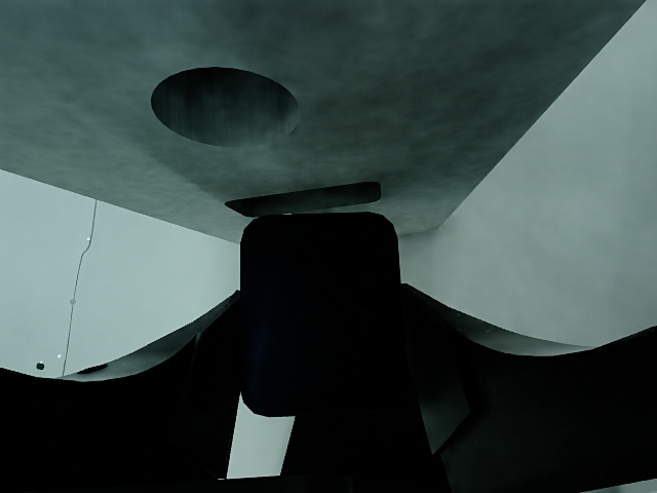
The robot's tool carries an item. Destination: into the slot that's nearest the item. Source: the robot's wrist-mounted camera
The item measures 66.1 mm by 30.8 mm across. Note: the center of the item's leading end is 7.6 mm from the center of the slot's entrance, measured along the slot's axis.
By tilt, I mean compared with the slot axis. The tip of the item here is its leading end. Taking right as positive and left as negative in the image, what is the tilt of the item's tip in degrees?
3°
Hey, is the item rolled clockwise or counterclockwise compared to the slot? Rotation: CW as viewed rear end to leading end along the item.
Clockwise
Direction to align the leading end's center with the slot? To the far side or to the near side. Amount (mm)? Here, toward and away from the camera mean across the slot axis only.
2 mm to the near side
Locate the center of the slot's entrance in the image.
[305, 201]
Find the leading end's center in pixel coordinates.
[318, 218]
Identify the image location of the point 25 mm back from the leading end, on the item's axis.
[320, 273]
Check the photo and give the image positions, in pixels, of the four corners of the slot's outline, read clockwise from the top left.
[218, 202], [380, 179], [381, 201], [249, 218]
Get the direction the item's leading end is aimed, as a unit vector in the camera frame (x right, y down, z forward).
[-0.04, -0.99, 0.16]
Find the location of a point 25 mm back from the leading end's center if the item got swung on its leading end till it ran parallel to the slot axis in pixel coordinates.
[323, 273]
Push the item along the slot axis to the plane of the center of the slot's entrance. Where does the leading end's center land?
[317, 202]
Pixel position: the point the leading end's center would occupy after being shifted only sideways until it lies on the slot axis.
[307, 218]
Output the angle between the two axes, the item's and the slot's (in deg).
3
